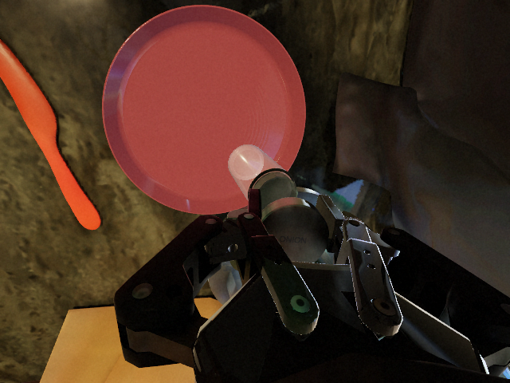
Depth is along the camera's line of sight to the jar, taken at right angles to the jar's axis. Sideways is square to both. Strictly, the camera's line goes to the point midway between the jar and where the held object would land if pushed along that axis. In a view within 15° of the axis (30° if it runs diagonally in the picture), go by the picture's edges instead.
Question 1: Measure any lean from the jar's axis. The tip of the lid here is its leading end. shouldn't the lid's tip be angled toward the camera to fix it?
yes

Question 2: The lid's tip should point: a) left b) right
a

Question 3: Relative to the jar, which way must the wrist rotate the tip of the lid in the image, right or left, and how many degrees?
Left, 8 degrees

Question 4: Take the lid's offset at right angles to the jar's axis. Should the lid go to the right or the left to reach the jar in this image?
The right

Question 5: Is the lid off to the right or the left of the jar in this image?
The left

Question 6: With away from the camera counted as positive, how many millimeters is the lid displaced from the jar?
-8.4 mm

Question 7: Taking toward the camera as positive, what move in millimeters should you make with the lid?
-8.4 mm
